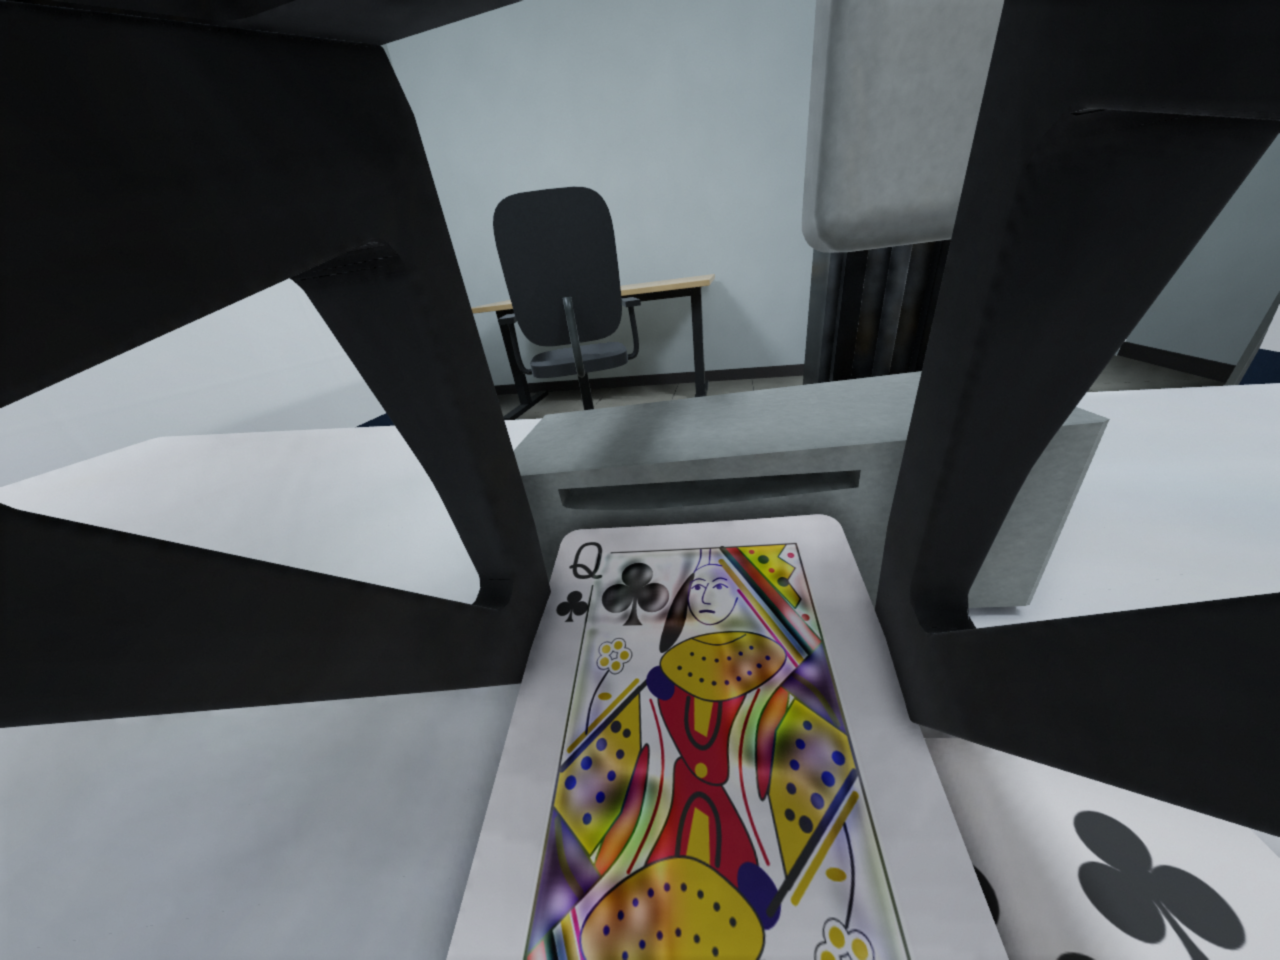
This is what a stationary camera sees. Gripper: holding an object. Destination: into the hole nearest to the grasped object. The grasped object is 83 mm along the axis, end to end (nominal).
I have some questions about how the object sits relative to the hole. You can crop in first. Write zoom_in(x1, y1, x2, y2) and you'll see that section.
zoom_in(320, 250, 1030, 960)
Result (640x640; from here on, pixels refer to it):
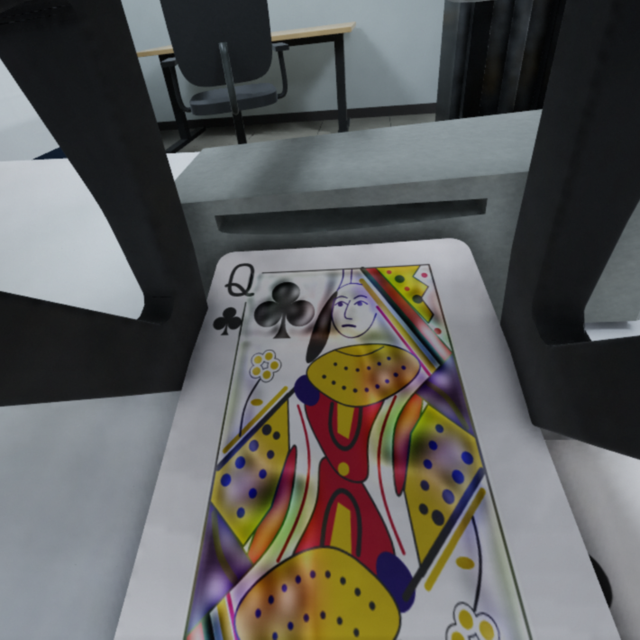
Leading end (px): (335, 246)
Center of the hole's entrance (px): (344, 219)
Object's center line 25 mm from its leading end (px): (339, 354)
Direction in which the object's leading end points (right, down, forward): [0.07, -0.68, 0.73]
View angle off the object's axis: 49°
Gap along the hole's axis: 4 mm
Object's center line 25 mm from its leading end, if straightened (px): (339, 333)
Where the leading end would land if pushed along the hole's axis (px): (335, 237)

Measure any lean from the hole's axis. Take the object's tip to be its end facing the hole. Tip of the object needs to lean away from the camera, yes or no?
Yes

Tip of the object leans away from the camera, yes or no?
No

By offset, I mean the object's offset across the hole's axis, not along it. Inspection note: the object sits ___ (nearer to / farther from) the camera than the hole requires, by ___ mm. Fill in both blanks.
Farther from, 5 mm

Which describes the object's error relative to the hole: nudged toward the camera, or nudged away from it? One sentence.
It's nudged away from the camera.

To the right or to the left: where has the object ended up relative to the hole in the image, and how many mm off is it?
To the left, 2 mm

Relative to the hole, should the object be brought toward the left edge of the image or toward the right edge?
It should be brought toward the right edge.

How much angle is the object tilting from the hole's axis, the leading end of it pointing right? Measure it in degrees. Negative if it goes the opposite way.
+1

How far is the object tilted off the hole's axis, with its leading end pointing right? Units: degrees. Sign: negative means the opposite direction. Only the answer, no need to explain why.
+1
